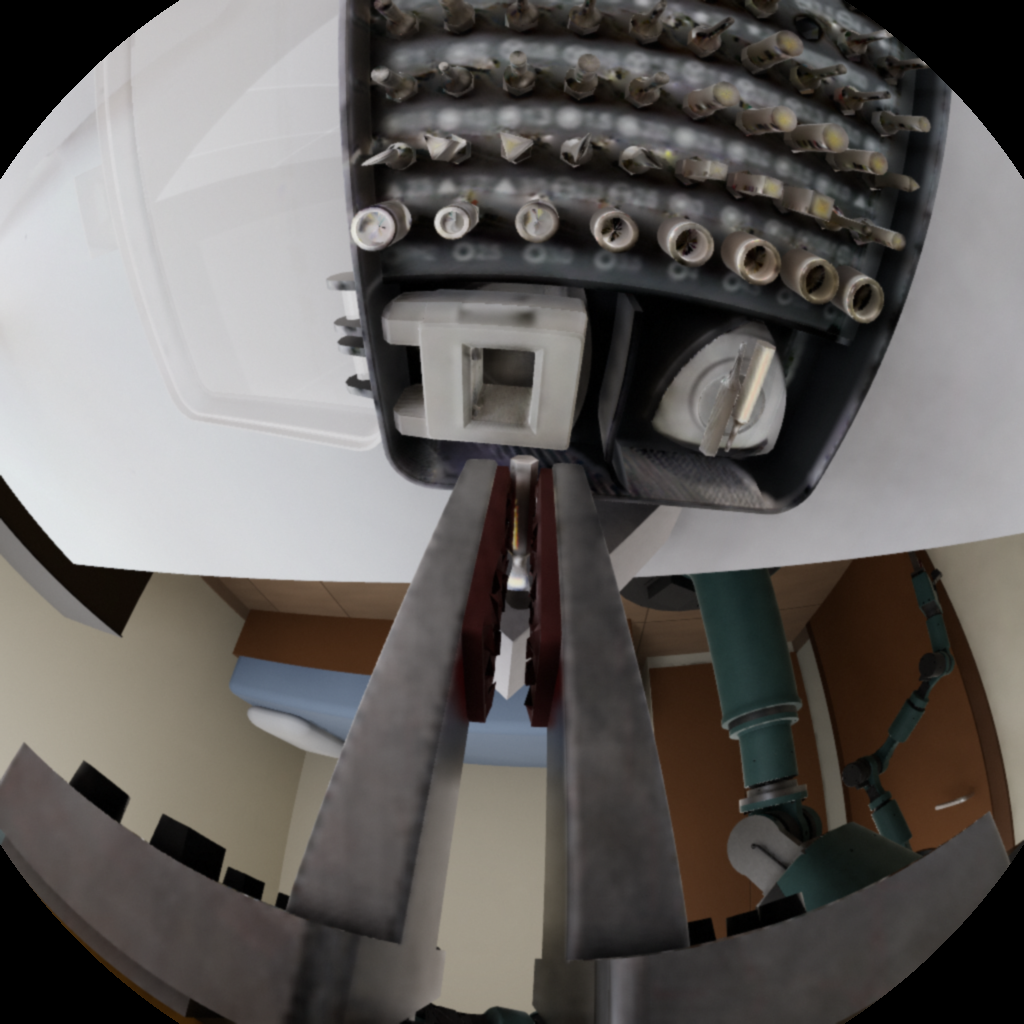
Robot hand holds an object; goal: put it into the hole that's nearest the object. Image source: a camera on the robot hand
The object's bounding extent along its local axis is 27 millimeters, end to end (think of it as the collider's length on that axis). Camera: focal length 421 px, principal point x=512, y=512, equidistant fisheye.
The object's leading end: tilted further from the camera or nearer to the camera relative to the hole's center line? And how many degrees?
Nearer, 18 degrees

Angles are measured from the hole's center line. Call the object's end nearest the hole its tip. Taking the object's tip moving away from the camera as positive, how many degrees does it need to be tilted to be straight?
18°

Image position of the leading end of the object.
x=518, y=589

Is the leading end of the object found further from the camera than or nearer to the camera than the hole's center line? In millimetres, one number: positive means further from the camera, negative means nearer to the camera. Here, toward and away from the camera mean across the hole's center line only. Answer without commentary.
-0.4

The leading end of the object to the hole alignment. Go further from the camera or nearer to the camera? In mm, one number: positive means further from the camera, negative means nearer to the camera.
0.4

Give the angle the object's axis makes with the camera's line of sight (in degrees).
51 degrees

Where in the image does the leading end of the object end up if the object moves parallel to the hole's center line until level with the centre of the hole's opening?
x=517, y=597

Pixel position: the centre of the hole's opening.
x=520, y=596

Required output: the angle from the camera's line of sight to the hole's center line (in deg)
32 degrees

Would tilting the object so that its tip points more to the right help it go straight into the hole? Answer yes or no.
no

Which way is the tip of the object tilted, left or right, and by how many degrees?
Right, 2 degrees
